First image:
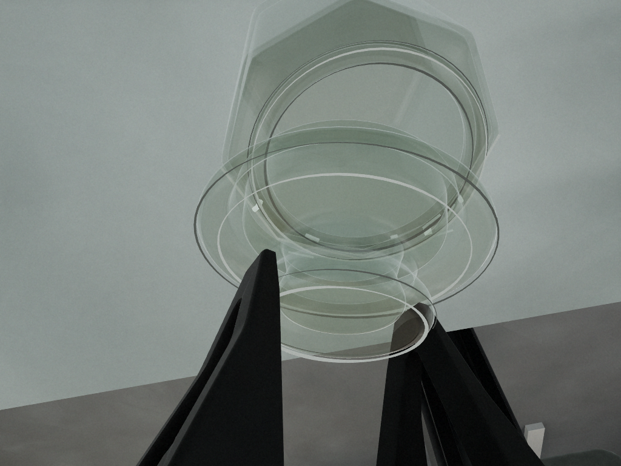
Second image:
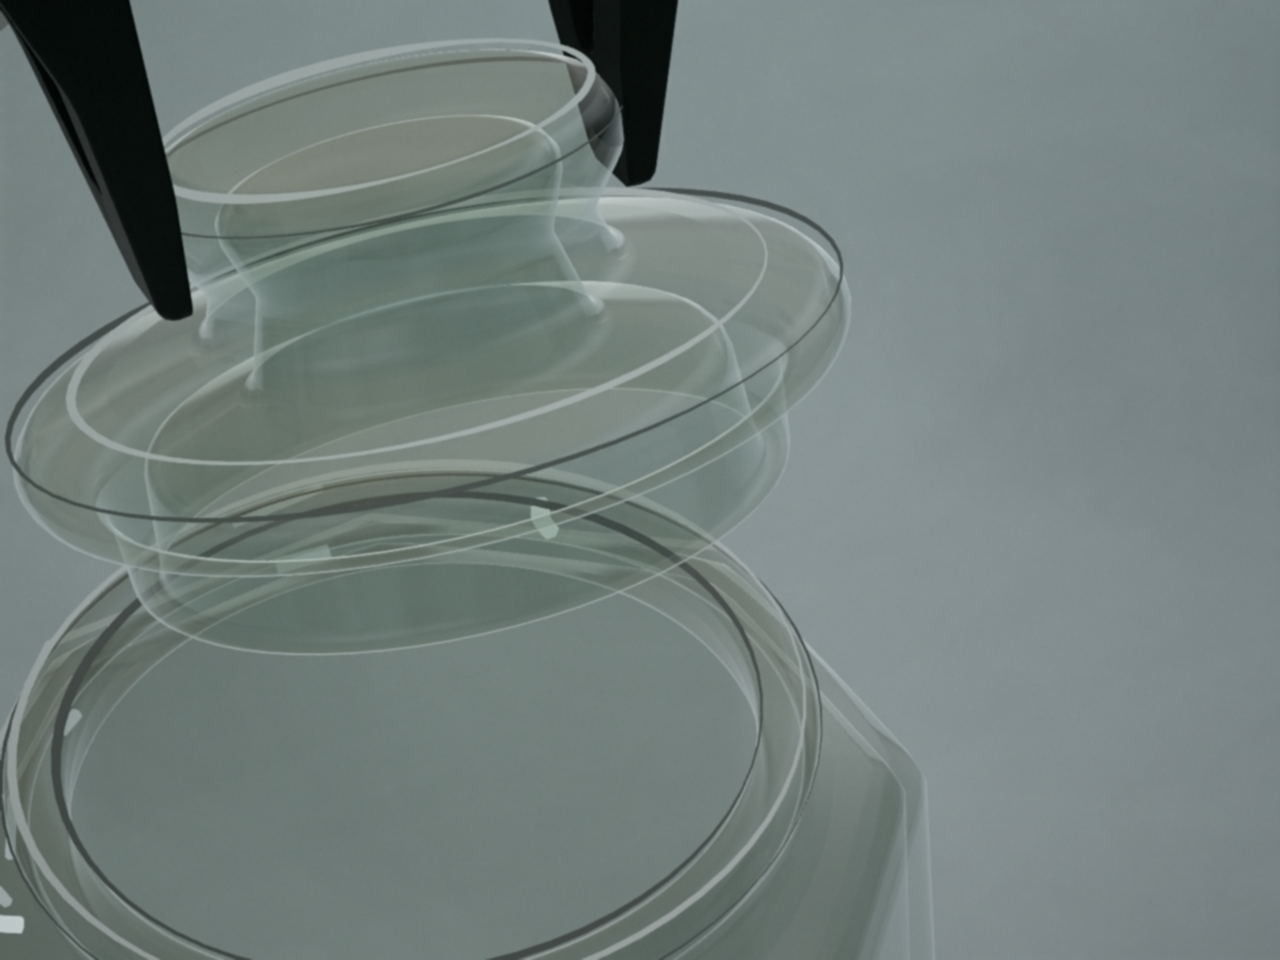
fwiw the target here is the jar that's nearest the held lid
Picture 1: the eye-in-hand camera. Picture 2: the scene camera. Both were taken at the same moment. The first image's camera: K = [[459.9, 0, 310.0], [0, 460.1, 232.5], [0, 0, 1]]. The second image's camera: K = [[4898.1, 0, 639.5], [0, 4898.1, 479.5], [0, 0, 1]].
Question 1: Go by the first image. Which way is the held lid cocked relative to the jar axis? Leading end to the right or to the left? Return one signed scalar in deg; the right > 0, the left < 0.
14

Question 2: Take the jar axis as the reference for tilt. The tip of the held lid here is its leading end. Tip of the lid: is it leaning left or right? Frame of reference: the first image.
Right.

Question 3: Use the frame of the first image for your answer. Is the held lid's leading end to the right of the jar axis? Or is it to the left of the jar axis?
left

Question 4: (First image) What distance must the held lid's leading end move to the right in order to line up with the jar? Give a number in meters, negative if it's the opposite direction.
0.0122

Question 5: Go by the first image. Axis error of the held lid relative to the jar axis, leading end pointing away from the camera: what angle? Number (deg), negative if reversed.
-15

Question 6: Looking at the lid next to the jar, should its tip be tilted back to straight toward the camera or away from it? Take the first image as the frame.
Its tip should be tilted back away from the camera.
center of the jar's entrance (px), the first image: x=368, y=169
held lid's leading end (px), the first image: x=344, y=202
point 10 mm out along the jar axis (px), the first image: x=373, y=181
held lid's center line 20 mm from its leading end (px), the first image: x=342, y=249
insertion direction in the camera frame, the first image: [-0.07, -0.59, 0.81]
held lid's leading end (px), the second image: x=463, y=515
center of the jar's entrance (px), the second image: x=412, y=721
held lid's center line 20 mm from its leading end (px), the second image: x=425, y=354
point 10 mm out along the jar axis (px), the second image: x=403, y=656
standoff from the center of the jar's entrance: 0.0223 m
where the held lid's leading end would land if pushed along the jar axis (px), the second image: x=480, y=660
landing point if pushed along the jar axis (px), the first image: x=337, y=172

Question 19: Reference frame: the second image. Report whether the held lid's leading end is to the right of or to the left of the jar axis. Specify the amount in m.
0.0088 m right

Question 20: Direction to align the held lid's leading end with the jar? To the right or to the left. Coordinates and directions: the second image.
left
